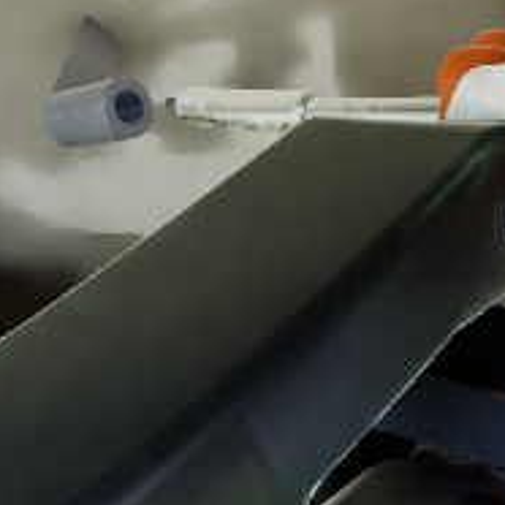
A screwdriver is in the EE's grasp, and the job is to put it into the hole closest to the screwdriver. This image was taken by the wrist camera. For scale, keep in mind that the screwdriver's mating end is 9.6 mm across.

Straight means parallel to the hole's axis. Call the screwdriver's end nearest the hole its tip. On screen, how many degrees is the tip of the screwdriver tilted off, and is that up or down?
8°, up
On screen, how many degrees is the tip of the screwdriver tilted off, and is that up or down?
8°, up
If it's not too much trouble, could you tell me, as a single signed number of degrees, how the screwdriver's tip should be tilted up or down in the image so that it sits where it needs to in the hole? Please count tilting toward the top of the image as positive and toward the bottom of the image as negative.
-8°
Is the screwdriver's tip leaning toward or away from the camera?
It's leaning away from the camera.
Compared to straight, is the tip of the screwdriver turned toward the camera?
No
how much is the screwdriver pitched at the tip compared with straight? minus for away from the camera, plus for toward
-10°
